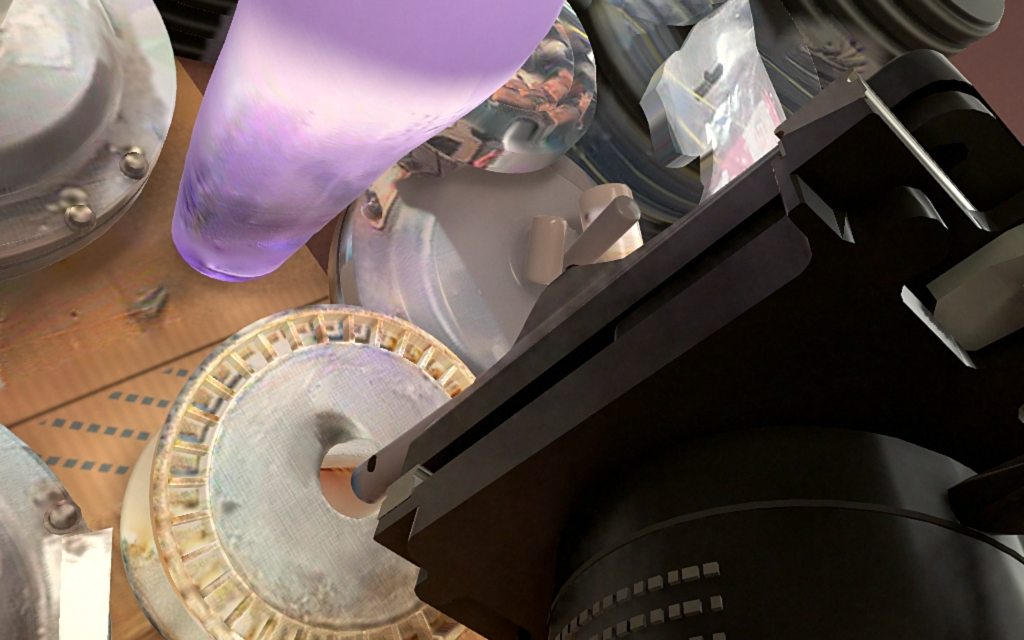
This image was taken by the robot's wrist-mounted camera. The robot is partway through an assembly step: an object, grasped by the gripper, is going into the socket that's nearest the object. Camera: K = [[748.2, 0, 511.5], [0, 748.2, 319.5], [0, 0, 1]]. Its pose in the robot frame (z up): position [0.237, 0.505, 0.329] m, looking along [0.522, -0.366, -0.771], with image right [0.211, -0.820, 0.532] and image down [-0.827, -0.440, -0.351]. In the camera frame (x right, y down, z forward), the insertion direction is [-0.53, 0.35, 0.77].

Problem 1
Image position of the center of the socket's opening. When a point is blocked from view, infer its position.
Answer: [358, 477]

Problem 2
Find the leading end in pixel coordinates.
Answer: [368, 484]

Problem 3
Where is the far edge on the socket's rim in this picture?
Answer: [392, 461]

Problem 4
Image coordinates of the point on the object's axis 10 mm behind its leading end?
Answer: [384, 473]

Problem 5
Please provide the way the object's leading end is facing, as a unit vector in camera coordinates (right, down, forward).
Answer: [-0.62, 0.48, 0.61]

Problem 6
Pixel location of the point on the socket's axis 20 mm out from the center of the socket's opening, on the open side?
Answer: [382, 465]

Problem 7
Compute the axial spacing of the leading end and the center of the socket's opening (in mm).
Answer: 3.2

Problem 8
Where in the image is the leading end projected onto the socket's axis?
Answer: [362, 475]

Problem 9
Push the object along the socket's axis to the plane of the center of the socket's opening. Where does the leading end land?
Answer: [365, 486]

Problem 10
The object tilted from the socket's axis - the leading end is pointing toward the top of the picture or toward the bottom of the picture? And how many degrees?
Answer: 5° down

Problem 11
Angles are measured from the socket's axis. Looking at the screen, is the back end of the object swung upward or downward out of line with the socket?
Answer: upward

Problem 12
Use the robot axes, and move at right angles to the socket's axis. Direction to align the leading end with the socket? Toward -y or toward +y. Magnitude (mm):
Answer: 3.1 mm +y

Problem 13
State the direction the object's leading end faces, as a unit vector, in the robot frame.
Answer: [-0.21, 0.08, -0.97]

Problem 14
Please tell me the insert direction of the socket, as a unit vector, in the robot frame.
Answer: [0.00, 0.00, -1.00]

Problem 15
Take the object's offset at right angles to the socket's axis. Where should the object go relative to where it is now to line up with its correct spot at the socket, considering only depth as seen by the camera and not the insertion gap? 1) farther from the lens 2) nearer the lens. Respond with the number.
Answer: 2

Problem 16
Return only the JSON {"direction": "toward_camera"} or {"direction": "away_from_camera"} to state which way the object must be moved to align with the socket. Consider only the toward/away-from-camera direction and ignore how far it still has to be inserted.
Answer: {"direction": "toward_camera"}

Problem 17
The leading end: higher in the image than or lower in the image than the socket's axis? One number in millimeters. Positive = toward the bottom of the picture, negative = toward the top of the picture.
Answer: 3.6

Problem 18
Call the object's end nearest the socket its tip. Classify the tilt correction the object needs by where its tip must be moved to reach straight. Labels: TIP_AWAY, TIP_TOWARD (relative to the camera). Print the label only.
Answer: TIP_AWAY

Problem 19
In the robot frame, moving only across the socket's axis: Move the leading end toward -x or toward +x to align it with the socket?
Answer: +x

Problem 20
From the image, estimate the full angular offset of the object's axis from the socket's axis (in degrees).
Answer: 13
